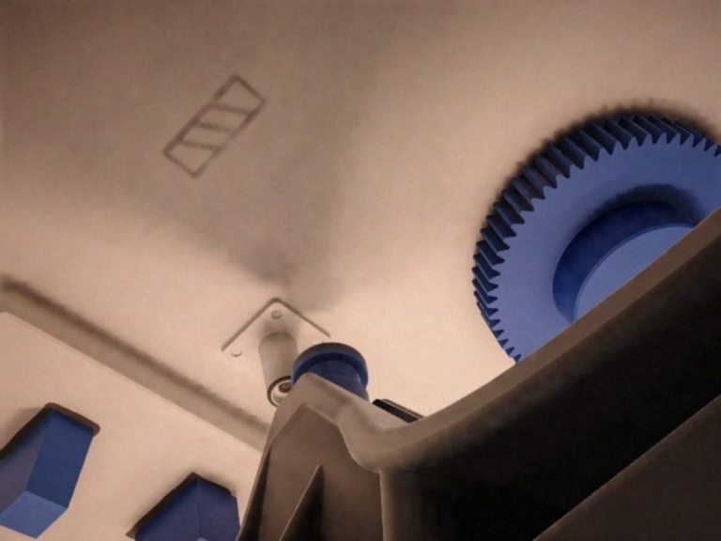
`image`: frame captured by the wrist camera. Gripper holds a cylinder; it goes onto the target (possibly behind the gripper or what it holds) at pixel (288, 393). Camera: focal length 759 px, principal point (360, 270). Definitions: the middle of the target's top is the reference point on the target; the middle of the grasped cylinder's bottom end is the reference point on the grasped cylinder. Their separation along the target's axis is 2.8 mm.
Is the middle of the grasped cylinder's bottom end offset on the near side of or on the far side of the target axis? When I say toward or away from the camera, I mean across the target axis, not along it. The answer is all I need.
near side
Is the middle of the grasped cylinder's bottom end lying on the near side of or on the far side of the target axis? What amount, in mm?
near side, 5.3 mm
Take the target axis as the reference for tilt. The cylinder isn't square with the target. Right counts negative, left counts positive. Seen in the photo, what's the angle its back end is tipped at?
7°
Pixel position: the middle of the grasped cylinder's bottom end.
(329, 370)
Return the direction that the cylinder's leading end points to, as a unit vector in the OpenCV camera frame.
[-0.11, -0.53, 0.84]
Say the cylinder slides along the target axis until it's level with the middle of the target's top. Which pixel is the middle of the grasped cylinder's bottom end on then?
(326, 361)
